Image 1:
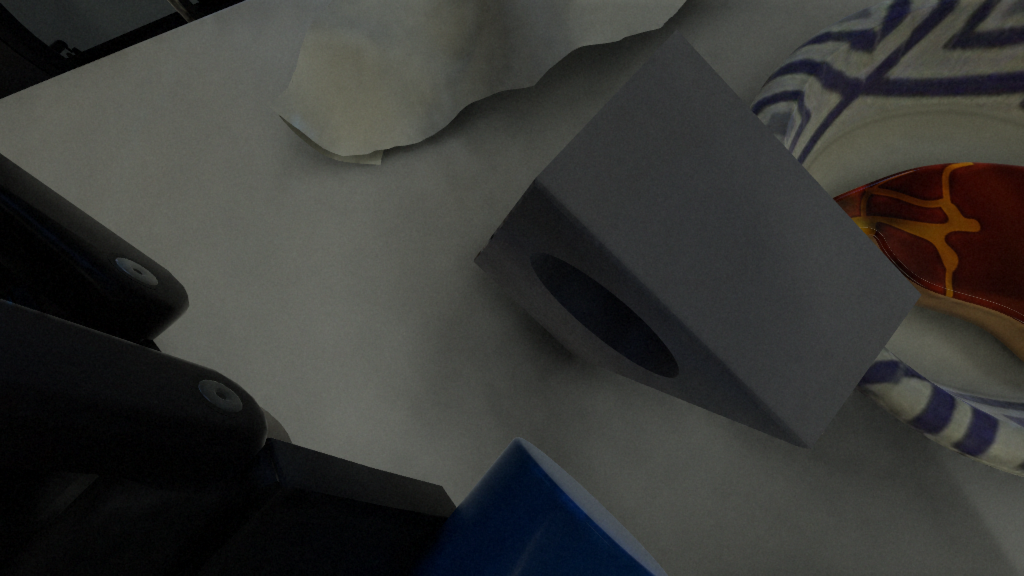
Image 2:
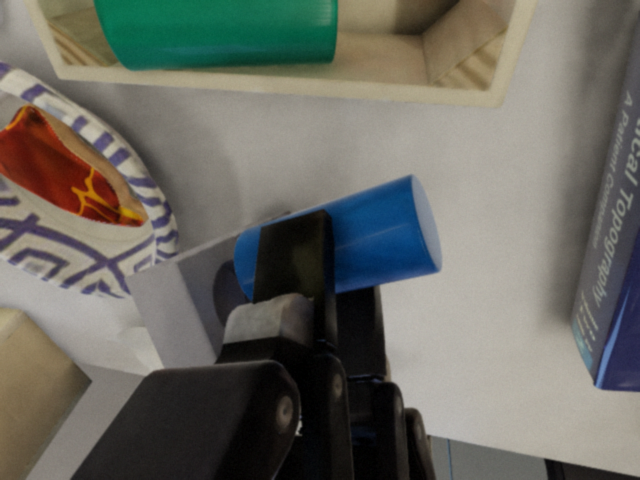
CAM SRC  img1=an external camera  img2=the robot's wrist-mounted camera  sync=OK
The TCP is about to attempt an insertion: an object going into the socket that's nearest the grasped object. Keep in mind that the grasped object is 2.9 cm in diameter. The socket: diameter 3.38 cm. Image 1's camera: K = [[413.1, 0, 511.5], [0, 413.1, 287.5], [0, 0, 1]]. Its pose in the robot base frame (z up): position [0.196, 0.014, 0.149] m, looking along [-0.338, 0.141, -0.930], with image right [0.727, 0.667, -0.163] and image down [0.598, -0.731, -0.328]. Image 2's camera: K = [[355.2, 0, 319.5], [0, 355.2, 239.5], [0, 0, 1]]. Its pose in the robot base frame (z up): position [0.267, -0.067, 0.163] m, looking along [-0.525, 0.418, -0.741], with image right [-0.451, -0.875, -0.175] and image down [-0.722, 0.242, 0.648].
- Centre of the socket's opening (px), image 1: [598, 315]
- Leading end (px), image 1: [590, 503]
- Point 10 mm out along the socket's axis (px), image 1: [563, 356]
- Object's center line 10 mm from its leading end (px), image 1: [547, 560]
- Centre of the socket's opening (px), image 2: [241, 297]
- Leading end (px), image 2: [260, 267]
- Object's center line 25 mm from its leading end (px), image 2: [321, 250]
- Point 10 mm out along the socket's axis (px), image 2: [260, 293]
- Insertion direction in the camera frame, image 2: [-0.88, 0.24, 0.42]
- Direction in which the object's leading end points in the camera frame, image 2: [-0.86, 0.25, 0.44]
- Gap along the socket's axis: 24.7 mm
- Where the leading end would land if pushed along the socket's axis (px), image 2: [209, 280]
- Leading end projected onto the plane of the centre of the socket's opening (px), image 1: [691, 376]
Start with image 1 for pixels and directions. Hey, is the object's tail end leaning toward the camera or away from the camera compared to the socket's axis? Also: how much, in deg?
1 degree toward
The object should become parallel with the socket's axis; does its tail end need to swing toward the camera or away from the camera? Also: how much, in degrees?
1 degree away
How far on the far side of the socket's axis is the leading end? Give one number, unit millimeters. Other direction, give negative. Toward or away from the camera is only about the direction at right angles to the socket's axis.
-7.0
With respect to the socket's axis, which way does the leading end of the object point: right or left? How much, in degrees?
1 degree left
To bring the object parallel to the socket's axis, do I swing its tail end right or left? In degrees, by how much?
1 degree left
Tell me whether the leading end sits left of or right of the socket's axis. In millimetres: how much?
17.9 mm right
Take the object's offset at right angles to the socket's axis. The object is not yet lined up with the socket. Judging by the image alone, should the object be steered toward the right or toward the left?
Toward the left
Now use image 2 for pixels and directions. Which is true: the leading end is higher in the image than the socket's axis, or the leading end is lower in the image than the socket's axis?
Higher
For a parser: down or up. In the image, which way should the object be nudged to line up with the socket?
down
